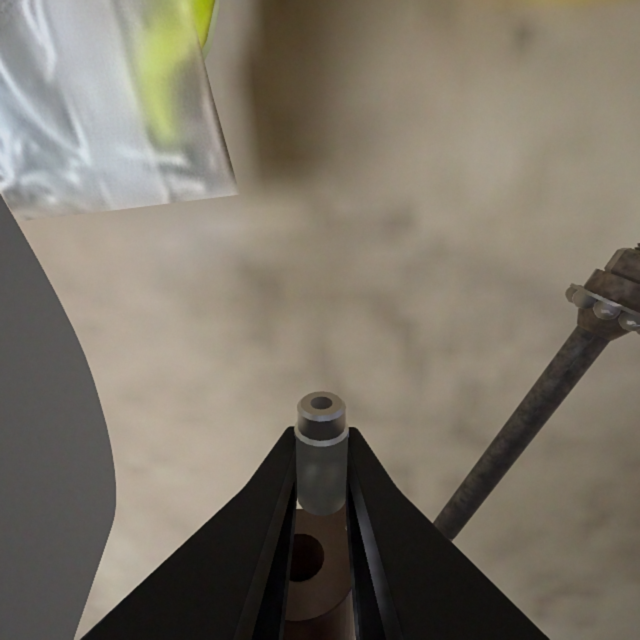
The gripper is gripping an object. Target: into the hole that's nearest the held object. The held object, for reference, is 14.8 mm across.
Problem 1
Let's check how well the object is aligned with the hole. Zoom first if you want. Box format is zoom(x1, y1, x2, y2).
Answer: zoom(120, 300, 460, 640)
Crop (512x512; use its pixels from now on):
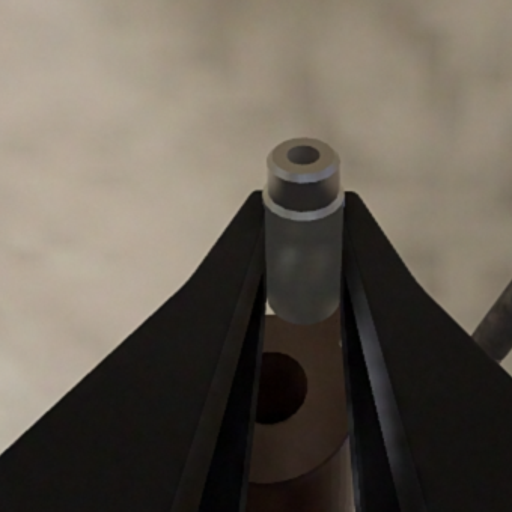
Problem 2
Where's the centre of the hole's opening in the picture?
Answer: [269, 385]
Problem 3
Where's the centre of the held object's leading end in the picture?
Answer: [303, 299]
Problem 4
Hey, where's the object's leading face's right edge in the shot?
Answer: [338, 297]
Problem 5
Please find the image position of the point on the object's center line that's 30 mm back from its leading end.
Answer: [303, 173]
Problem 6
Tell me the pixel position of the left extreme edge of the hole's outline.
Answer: [231, 387]
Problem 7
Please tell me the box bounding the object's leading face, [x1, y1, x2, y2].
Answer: [268, 271, 338, 330]
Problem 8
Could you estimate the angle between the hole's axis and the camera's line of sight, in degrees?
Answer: 37°
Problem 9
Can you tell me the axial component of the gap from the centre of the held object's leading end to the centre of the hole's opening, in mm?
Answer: 28.8 mm
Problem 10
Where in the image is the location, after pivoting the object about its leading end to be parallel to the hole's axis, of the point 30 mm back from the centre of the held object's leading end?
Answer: [302, 170]
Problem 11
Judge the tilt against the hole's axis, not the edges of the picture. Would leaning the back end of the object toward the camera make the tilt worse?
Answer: Yes
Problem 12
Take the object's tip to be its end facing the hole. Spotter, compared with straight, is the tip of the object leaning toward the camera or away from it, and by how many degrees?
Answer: Away from the camera, 2°
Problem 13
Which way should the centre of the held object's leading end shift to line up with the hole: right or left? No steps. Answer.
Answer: left
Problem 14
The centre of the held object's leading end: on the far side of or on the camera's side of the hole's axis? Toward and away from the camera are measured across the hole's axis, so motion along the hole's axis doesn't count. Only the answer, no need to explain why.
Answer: camera's side
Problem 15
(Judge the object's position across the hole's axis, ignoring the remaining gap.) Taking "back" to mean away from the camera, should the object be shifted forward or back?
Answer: back
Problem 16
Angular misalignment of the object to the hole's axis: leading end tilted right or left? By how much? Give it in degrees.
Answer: 0°
